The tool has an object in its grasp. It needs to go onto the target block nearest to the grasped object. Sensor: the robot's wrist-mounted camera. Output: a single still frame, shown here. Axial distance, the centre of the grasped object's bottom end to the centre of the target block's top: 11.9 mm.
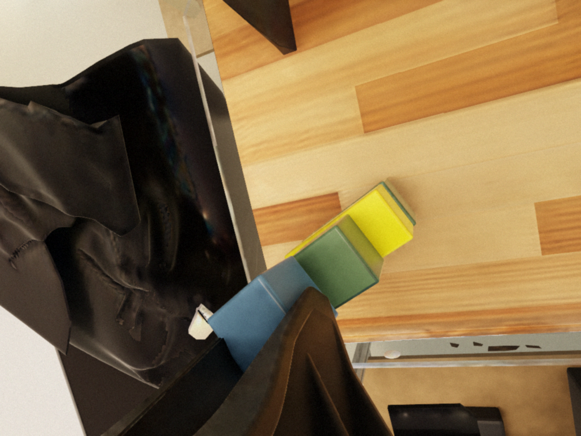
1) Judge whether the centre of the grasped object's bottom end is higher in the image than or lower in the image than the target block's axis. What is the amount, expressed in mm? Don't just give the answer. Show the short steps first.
Leading end at [290, 303], target block at [330, 272]
Gap along the axis ≈ 11.9 mm
Pushed straight on, it lands at [299, 292]
Its miss has a component of 23.5 px toward the bottom of the picture
Scale that way ≈ 2.2 px/mm
Offset = 23.5 / 2.2 = 10.7 mm
Answer: lower, 10.7 mm
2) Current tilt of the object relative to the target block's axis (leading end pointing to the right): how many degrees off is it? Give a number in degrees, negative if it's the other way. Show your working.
Leading end at [290, 303]
20 mm back along its center line: [268, 323]
If it were straight, that would be at [271, 327]
The difference has a component of 3.3 px to the left
At about 2.67 px/mm, that's 3.3 / 2.67 = 1.2 mm
Its back end leans asin(1.2 / 20) = 3° that way, so its leading end points to the right
Answer: 3
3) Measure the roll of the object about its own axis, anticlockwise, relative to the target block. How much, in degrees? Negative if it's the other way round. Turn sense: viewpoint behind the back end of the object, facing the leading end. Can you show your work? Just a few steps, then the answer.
Across its leading end, its midline runs from [268, 274] to [313, 332]
Matched to the target block, that would run from [269, 273] to [311, 333]
So it's rolled about 4° anticlockwise
Answer: 4
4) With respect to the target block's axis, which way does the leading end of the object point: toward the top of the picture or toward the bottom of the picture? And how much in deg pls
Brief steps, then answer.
Leading end at [290, 303]
20 mm back along its center line: [268, 323]
If it were straight, that would be at [271, 327]
The difference has a component of 3.0 px toward the top of the picture
At about 2.6 px/mm, that's 3.0 / 2.6 = 1.2 mm
Its back end leans asin(1.2 / 20) = 3° that way, so its leading end points toward the bottom of the picture
Answer: down, 3°
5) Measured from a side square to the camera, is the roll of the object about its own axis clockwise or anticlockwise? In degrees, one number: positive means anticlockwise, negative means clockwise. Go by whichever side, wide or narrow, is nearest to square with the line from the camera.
-4
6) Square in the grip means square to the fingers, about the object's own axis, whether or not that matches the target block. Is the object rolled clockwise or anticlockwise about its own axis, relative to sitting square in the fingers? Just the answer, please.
anticlockwise
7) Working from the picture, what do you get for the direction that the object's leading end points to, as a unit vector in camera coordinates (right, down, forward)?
[0.38, -0.13, 0.91]
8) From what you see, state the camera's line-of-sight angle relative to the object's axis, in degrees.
31°
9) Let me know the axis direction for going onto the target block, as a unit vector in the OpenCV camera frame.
[0.32, -0.19, 0.93]
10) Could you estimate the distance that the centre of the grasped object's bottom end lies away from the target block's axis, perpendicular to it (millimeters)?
17.2 mm
